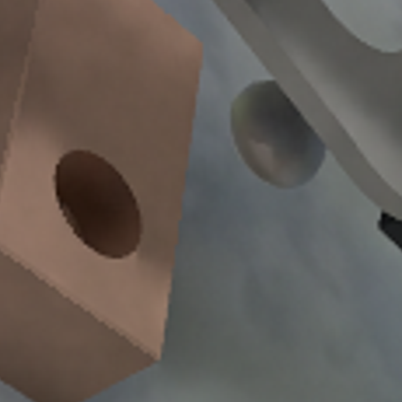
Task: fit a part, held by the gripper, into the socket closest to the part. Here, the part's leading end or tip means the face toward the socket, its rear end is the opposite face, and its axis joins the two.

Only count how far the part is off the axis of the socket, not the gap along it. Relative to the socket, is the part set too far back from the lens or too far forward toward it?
Too far forward toward the lens, 1.4 mm.
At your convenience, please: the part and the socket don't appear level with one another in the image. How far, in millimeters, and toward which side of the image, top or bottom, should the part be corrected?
Toward the top, 3.5 mm
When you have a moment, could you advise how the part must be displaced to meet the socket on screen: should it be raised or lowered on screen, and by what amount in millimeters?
Raised, 3.5 mm
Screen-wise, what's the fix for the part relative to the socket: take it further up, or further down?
Take it further up on the screen.
